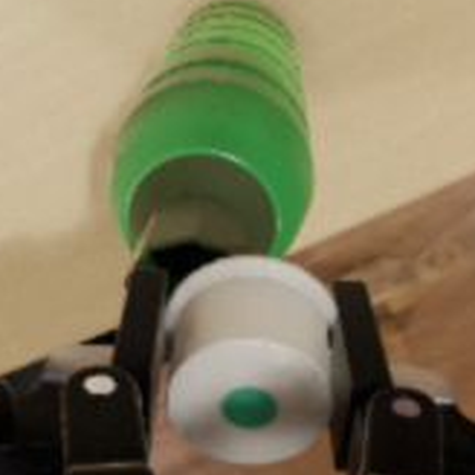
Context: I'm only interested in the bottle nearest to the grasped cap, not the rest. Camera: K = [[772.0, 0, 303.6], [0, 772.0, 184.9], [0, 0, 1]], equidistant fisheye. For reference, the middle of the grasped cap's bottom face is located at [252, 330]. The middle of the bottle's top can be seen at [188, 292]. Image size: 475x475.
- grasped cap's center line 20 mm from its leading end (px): [249, 395]
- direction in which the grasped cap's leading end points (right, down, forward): [-0.03, -0.43, 0.90]
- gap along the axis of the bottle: 18.1 mm
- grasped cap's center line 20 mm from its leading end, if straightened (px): [248, 392]
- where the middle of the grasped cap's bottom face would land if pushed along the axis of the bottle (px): [254, 284]

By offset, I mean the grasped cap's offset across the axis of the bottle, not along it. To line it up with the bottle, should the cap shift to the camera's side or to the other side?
the other side

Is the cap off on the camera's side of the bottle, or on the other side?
the camera's side
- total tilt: 2°
